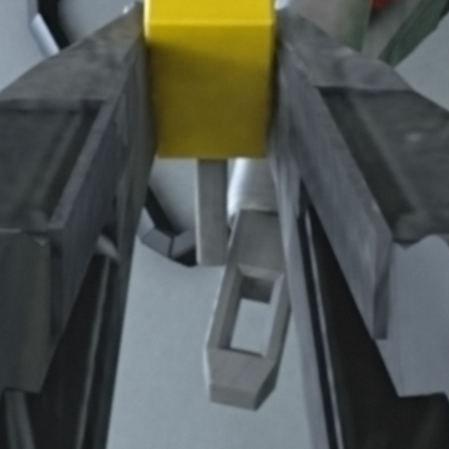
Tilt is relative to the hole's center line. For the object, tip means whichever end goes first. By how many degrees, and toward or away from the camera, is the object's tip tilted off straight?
4.8 degrees, toward the camera.
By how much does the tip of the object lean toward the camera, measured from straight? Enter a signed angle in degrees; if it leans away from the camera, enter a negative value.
4.8°
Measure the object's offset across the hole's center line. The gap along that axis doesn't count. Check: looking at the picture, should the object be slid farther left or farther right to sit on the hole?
Farther right
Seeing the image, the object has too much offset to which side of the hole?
The left
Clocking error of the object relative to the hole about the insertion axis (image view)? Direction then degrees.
CCW 12.6 deg
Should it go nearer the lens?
Yes
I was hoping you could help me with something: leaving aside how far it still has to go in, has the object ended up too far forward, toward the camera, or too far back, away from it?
back
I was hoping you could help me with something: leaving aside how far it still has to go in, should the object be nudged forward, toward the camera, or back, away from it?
forward
